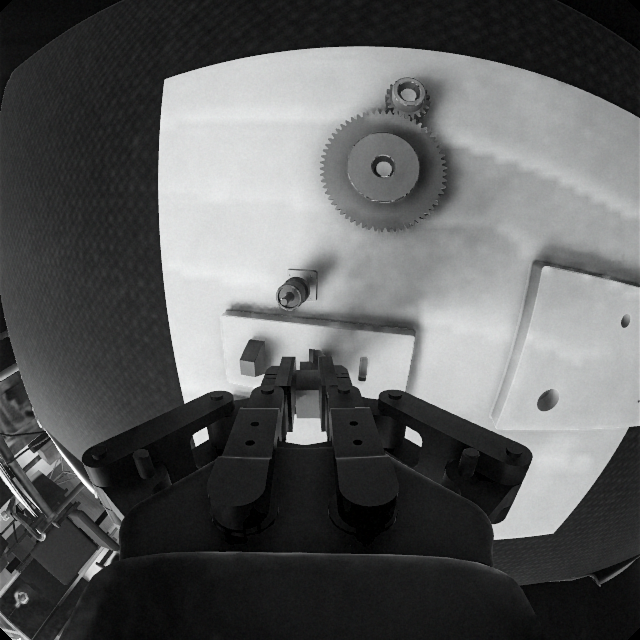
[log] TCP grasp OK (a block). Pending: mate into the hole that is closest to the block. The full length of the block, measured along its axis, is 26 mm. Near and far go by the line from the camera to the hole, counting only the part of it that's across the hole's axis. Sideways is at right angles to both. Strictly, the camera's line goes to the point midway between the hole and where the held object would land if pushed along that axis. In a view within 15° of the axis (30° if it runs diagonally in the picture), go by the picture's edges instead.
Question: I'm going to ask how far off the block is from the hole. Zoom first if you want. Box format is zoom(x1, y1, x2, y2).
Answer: zoom(250, 320, 350, 420)
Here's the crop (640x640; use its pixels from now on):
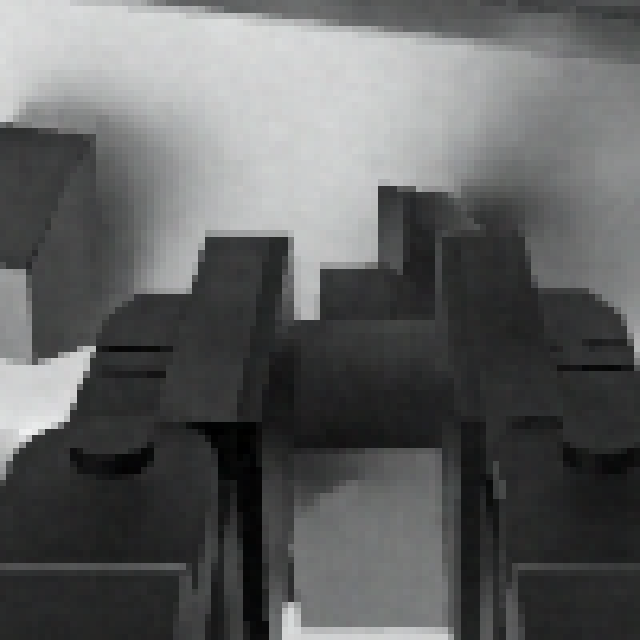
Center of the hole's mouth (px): [430, 281]
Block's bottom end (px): [369, 337]
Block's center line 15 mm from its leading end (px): [369, 450]
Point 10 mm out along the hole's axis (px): [405, 335]
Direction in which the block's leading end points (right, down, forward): [-0.03, -0.50, 0.86]
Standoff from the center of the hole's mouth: 6 mm
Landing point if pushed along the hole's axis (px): [385, 303]
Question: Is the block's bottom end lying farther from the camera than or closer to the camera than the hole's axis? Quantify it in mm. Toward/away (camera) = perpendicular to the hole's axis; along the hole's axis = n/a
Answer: 4 mm farther
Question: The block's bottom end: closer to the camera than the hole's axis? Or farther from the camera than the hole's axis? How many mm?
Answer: 4 mm farther
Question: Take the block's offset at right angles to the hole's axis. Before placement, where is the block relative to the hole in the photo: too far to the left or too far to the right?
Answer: It's too far to the left.
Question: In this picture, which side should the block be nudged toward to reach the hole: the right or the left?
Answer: It should be nudged toward the right.
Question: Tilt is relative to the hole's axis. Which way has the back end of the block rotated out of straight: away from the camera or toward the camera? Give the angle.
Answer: Away from the camera, 4°
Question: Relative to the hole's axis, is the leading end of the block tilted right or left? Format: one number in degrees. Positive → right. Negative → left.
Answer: -16
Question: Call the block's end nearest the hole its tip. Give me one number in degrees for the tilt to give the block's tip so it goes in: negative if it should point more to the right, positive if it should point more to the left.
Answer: -16°
